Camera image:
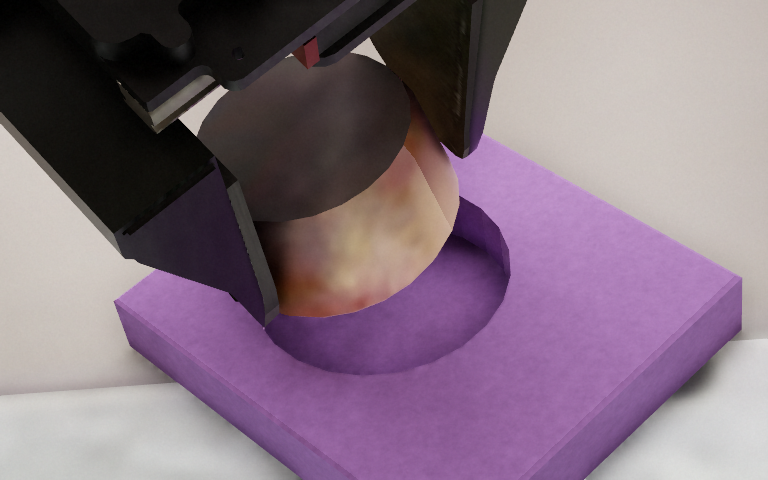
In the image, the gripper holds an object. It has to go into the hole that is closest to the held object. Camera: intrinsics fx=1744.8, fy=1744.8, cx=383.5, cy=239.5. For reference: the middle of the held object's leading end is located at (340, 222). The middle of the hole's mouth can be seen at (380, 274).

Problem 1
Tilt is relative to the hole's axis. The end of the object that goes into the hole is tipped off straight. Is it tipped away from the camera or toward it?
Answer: away
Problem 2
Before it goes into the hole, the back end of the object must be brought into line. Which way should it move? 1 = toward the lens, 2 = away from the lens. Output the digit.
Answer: 2
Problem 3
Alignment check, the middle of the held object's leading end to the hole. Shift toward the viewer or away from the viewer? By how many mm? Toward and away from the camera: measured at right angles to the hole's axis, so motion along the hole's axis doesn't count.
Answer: toward, 8.5 mm
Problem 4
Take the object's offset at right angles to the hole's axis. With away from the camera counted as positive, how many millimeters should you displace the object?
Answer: -8.5 mm
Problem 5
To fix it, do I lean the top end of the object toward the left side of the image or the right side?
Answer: Right side
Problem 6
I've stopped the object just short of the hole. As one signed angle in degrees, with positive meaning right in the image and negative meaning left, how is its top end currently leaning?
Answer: -8°
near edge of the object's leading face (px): (359, 314)
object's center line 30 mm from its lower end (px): (300, 132)
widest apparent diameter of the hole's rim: 262 px
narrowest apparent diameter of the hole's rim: 189 px
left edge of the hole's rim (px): (251, 301)
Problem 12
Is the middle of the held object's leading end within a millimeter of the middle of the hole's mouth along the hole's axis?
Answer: no
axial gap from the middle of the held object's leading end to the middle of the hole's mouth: 9.9 mm
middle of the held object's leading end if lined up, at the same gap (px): (374, 243)
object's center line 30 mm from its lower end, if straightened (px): (318, 122)
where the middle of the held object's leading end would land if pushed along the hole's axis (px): (346, 253)
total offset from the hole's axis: 10.6 mm
